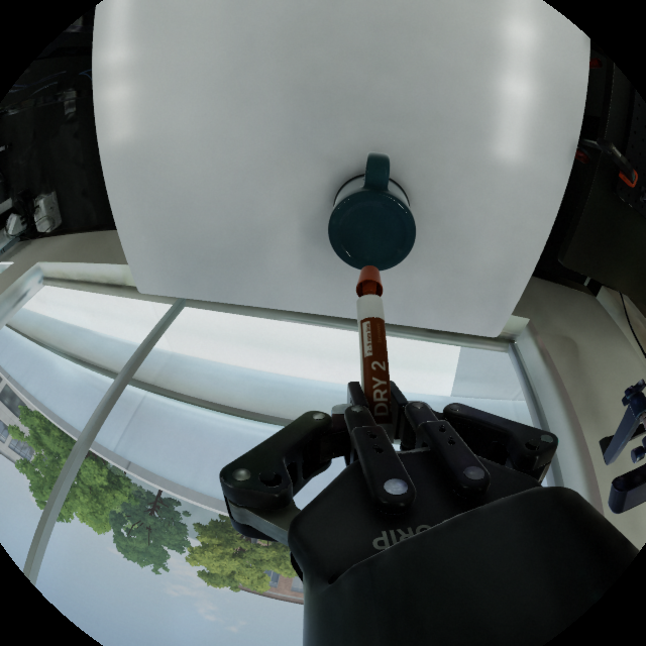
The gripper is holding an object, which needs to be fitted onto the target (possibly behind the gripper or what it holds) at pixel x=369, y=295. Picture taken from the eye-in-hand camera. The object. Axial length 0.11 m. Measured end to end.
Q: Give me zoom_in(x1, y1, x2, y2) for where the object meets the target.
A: zoom_in(310, 250, 420, 360)
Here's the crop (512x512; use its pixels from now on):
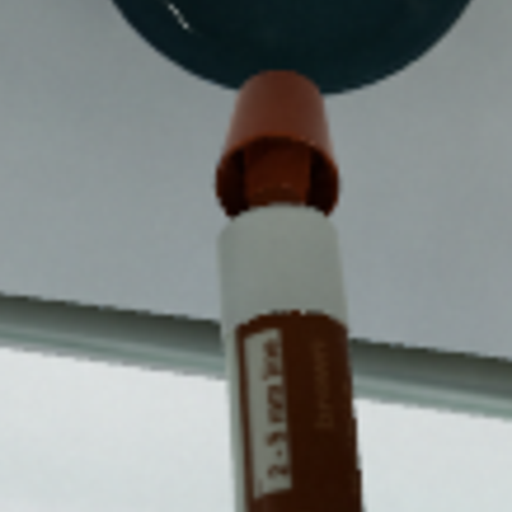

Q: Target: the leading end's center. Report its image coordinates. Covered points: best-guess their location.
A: (276, 236)

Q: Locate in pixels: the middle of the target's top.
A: (276, 208)

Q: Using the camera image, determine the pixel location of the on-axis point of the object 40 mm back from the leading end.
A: (300, 502)

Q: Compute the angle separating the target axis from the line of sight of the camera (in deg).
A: 35°

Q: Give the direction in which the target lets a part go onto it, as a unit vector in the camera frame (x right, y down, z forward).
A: [0.16, -0.65, 0.74]

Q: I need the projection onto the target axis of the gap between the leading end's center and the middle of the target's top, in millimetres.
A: 4.6 mm

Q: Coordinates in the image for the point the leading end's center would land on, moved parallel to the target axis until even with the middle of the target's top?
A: (277, 217)

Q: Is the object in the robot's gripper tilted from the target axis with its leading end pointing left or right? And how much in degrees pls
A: Left, 7°

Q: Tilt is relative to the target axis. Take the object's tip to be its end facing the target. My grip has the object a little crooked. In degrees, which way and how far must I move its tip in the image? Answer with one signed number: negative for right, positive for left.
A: -7°

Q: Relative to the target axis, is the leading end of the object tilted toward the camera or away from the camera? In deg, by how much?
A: Toward, 22°

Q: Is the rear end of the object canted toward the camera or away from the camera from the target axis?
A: Away

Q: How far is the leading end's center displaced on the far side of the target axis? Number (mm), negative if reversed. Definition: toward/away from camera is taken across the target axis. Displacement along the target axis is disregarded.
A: 1.5

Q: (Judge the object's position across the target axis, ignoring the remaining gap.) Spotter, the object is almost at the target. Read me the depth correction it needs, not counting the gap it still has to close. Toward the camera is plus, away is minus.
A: +1.5 mm
